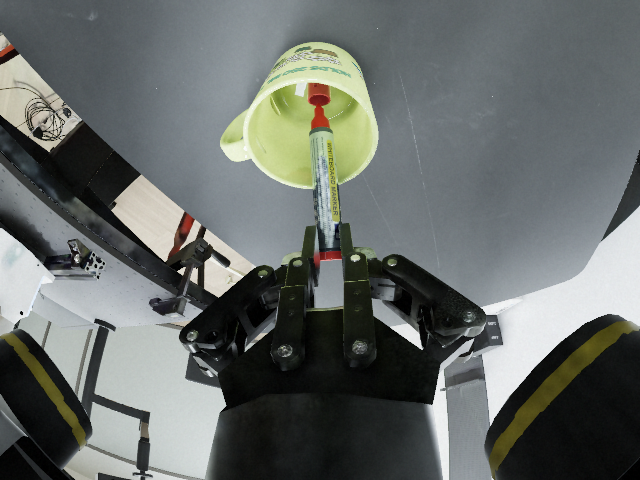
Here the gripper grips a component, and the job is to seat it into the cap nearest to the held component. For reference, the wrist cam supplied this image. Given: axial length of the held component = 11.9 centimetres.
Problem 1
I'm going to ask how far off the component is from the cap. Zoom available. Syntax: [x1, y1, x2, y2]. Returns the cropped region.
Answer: [290, 80, 390, 180]
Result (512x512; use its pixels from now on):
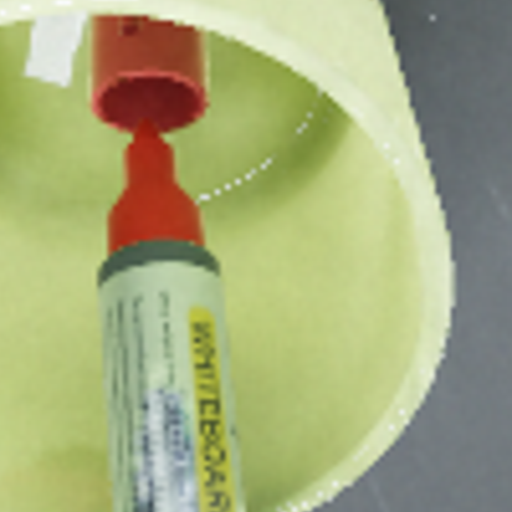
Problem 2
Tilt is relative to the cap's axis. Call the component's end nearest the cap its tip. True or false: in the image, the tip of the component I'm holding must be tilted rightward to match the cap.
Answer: True
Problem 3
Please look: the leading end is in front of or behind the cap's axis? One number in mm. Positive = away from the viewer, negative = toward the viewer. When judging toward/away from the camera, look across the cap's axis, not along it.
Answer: 2
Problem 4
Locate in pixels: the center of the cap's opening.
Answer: (149, 104)
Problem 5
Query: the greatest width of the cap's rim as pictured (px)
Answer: 101 px
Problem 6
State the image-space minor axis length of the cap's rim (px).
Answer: 54 px
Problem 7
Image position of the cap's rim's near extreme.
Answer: (148, 75)
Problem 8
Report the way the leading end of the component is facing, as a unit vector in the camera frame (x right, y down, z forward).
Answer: [-0.07, -0.99, 0.10]
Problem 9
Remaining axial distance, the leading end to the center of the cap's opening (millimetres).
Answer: 2 mm
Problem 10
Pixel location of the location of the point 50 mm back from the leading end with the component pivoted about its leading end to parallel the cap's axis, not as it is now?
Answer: (151, 418)
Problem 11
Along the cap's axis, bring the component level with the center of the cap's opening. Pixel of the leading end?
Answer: (145, 109)
